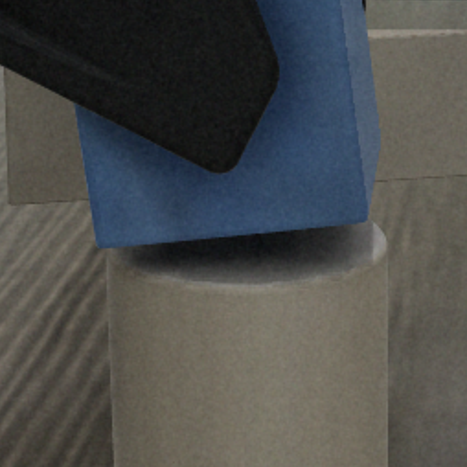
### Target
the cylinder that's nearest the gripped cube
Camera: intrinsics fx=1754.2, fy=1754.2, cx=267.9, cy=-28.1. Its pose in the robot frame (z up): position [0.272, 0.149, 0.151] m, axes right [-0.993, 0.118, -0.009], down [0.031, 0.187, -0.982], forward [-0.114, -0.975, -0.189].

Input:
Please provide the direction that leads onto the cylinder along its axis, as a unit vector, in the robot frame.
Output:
[0.00, 0.00, -1.00]

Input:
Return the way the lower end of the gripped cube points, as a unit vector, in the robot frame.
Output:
[-0.12, 0.05, -0.99]

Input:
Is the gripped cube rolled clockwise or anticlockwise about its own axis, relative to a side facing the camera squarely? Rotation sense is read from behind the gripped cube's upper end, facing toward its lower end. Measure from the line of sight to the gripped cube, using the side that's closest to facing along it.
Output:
Clockwise

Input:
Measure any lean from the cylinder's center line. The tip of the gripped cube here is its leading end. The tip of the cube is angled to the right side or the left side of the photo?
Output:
It is angled to the right side.

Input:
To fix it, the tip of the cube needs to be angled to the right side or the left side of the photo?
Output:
It needs to be angled to the left side.

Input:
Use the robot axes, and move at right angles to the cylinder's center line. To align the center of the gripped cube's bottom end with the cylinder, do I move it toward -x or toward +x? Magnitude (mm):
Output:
0 mm

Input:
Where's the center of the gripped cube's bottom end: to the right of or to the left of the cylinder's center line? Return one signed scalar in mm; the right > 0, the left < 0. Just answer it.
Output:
0

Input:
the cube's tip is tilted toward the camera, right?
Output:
yes

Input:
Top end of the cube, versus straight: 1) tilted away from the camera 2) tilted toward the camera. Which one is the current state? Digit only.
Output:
1
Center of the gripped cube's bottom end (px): (248, 194)
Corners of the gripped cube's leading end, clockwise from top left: (146, 168), (382, 144), (369, 224), (93, 251)
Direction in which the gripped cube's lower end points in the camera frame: [0.13, 0.98, 0.15]
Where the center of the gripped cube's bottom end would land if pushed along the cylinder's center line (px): (248, 231)
